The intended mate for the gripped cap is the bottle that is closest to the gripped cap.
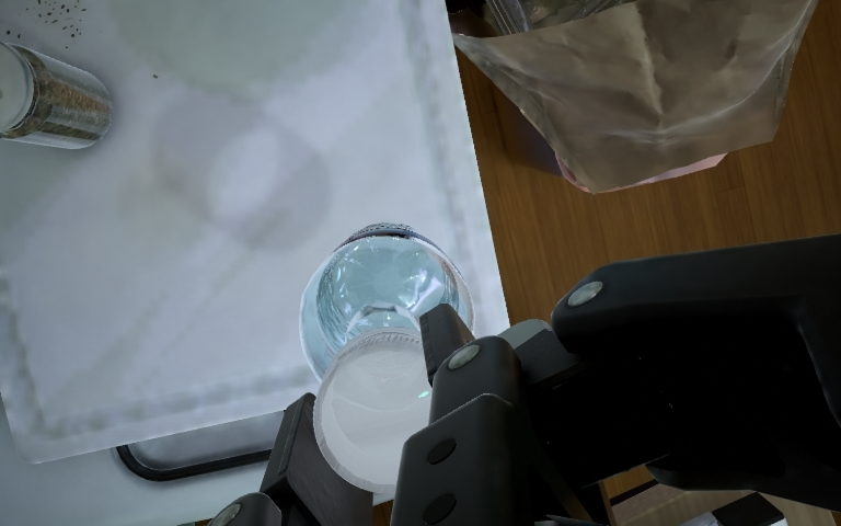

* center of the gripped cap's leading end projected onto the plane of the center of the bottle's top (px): [394, 329]
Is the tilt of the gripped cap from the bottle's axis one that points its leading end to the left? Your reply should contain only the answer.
no
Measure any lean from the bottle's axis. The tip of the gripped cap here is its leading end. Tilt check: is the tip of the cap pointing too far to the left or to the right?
right
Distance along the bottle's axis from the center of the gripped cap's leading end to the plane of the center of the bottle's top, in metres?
Can't tell exactly when looking along the axis: about 0.059 to 0.081 m. A look from the side would help.
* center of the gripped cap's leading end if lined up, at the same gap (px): [379, 432]
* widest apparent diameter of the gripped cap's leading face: 147 px
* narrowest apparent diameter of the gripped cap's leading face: 143 px
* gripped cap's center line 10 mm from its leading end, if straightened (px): [393, 414]
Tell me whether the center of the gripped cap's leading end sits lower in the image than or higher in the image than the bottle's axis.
higher
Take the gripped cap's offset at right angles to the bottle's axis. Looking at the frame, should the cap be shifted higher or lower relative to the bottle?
Lower
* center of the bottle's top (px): [384, 352]
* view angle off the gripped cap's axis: 15°
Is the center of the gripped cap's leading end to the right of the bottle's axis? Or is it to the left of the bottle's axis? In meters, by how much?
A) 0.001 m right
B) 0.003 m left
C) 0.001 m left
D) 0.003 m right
D
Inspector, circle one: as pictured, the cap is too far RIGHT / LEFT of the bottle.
Right
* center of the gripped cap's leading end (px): [393, 398]
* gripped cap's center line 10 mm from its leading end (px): [390, 413]
